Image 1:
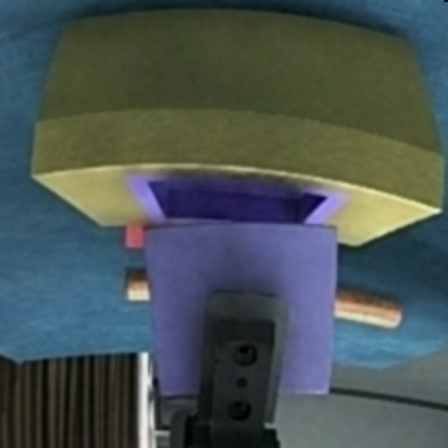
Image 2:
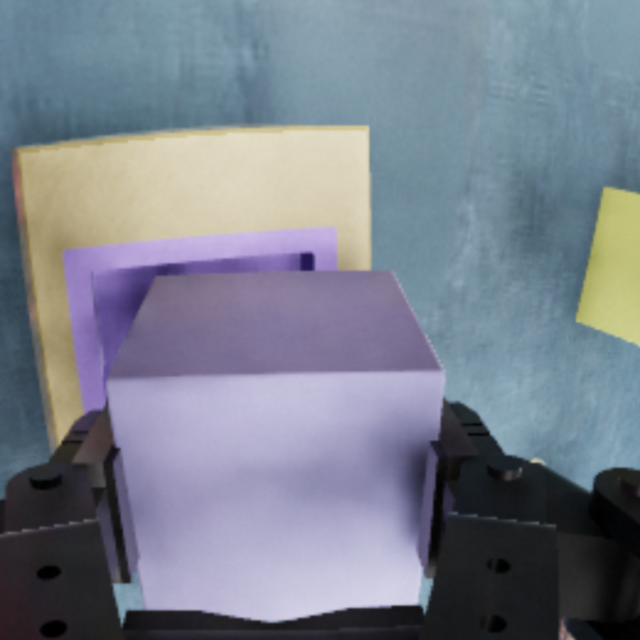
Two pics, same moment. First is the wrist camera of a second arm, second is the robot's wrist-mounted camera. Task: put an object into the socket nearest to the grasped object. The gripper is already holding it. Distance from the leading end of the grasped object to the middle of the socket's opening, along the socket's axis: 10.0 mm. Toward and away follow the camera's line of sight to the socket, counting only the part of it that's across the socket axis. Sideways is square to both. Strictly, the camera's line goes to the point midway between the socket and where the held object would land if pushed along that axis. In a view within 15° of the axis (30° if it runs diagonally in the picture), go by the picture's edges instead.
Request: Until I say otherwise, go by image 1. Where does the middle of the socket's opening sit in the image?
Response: (234, 205)

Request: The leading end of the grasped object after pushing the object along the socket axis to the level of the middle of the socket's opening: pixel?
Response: (238, 195)

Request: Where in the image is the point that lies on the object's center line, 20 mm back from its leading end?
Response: (238, 282)

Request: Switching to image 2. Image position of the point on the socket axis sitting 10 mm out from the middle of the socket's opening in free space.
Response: (216, 381)

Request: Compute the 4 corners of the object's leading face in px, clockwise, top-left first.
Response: (155, 275), (392, 269), (382, 468), (176, 473)

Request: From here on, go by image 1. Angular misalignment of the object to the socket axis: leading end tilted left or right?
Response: left

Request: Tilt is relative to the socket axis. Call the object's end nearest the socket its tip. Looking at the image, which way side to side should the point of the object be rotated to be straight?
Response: Right

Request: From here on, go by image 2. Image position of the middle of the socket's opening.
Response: (211, 367)

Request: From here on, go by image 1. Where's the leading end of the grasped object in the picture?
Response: (236, 223)

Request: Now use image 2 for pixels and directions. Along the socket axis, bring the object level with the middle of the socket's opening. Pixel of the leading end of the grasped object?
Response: (268, 364)

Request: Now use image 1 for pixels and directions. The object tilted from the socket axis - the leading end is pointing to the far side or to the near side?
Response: near side

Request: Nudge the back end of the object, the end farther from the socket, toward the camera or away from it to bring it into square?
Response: Toward the camera

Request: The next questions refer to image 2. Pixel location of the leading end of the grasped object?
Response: (276, 377)

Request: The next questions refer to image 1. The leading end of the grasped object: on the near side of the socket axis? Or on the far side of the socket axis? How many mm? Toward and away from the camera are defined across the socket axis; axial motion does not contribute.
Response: near side, 13.5 mm

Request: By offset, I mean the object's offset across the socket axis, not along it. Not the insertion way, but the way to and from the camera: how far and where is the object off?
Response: 13.5 mm too close to the camera

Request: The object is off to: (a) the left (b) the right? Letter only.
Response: b

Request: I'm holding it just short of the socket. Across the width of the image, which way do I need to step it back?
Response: To the left.

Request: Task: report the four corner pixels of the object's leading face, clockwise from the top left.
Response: (141, 228), (302, 226), (338, 226), (162, 228)

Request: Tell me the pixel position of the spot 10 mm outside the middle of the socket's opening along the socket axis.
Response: (232, 231)

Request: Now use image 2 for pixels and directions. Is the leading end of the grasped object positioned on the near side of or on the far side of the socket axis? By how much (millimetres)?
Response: far side, 5.8 mm

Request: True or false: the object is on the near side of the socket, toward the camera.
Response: False
